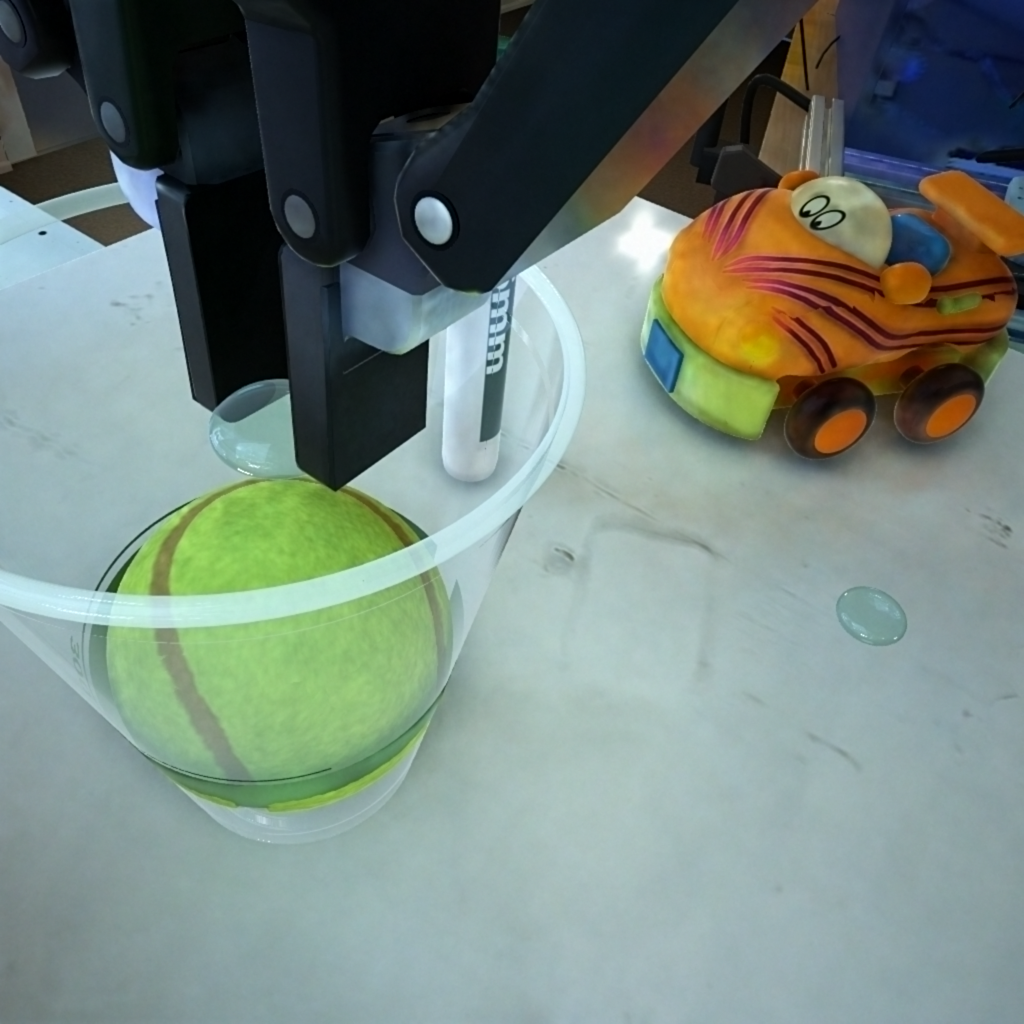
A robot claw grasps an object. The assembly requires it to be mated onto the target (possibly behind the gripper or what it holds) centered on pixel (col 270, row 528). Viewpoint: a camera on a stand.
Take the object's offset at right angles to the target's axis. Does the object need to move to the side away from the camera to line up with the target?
No
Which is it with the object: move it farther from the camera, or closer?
Move it closer to the camera, 1.2 mm.
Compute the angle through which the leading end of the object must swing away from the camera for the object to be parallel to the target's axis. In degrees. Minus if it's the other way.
1
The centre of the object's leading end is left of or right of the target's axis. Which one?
Right
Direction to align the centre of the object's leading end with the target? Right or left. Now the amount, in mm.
3.7 mm left
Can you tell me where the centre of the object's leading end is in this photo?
(280, 442)
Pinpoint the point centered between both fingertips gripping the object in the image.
(310, 417)
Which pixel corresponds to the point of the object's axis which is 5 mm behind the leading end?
(278, 417)
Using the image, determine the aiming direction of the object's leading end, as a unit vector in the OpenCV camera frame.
[-0.11, 0.70, 0.70]
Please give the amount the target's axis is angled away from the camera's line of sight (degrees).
43
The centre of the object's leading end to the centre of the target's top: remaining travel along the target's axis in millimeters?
17.8 mm
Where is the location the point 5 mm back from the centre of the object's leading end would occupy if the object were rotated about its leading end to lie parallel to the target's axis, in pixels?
(277, 418)
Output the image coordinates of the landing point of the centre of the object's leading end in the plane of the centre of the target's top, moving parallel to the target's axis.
(291, 520)
